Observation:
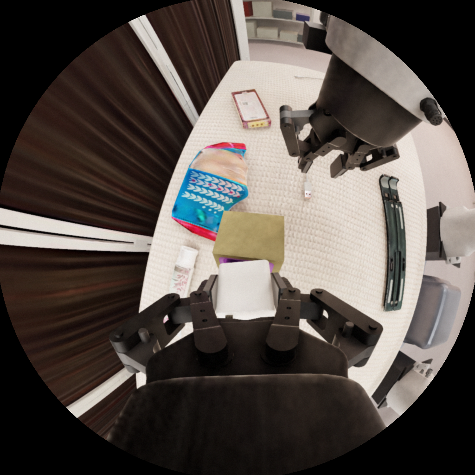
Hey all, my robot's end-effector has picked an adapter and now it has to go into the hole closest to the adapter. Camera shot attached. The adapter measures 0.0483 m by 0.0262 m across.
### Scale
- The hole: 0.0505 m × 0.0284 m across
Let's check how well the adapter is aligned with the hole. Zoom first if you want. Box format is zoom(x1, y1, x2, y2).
zoom(180, 220, 290, 330)
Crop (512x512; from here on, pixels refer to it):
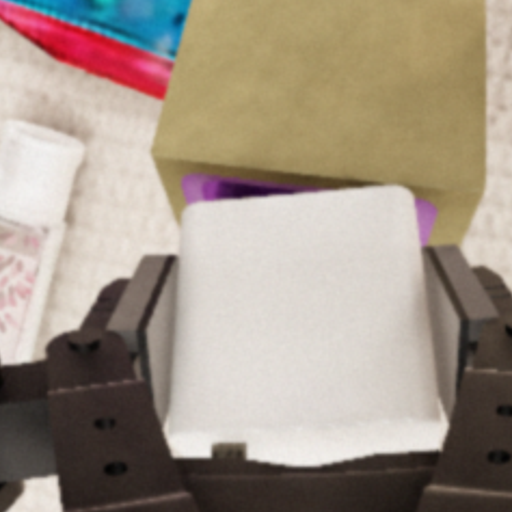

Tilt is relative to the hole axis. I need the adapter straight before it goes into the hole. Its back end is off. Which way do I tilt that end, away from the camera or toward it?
Away from the camera.

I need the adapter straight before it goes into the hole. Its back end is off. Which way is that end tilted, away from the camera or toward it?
Toward the camera.

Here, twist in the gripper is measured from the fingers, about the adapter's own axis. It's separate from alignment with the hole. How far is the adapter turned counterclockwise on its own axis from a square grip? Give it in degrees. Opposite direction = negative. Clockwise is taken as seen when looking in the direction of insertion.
6

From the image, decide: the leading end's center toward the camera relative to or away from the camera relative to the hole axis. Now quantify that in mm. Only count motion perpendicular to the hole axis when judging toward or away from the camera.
18.7 mm toward

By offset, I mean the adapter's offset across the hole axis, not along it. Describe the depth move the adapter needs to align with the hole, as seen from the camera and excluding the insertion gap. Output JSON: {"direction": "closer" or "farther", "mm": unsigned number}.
{"direction": "farther", "mm": 18.7}

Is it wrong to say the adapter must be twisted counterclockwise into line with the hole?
Yes

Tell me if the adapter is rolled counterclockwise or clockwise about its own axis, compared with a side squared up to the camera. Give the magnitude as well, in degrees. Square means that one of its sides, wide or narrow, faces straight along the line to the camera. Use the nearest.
5° counterclockwise
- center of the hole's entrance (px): (307, 217)
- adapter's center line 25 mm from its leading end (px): (304, 332)
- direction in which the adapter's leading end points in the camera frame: [0.00, -0.74, 0.68]
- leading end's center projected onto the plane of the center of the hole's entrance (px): (307, 182)
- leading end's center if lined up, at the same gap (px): (301, 257)
